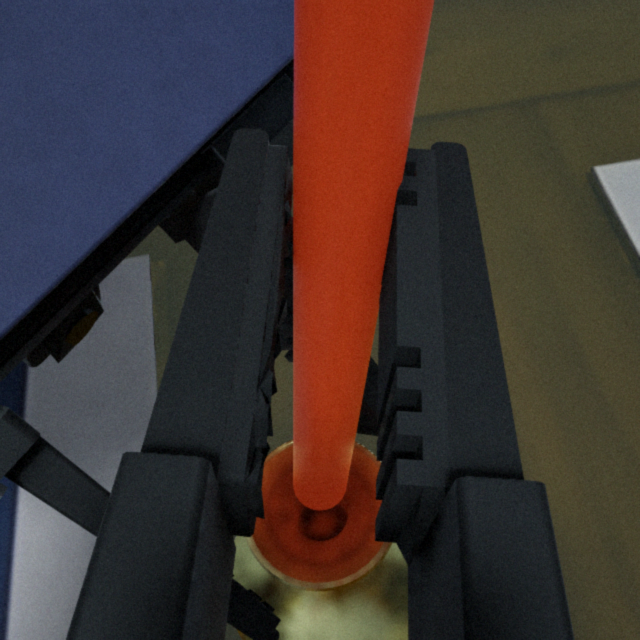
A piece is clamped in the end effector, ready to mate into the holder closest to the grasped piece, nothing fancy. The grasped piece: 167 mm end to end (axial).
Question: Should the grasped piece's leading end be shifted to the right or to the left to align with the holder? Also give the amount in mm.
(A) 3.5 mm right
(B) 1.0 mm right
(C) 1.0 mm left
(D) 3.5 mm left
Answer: C
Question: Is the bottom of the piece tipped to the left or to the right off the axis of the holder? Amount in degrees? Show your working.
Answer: Bottom at (319, 485)
50 mm back along its center line: (329, 375)
If it were straight, that would be at (298, 382)
The difference has a component of 31.8 px to the right
At about 6.43 px/mm, that's 31.8 / 6.43 = 4.9 mm
Its back end leans asin(4.9 / 50) = 6° that way, so its bottom points to the left
=> 6° left
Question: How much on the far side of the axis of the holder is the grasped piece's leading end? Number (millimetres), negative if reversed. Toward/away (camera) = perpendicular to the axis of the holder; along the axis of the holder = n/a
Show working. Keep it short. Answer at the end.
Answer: Bottom at (319, 485), holder at (319, 506)
Gap along the axis ≈ 4.8 mm
Pushed straight in, it lands at (321, 492)
Its miss has a component of 13.4 px further from the camera
Scale that way ≈ 4.41 px/mm
Offset = 13.4 / 4.41 = 3.0 mm
=> 3.0
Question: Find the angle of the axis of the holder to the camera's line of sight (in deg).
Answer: 17
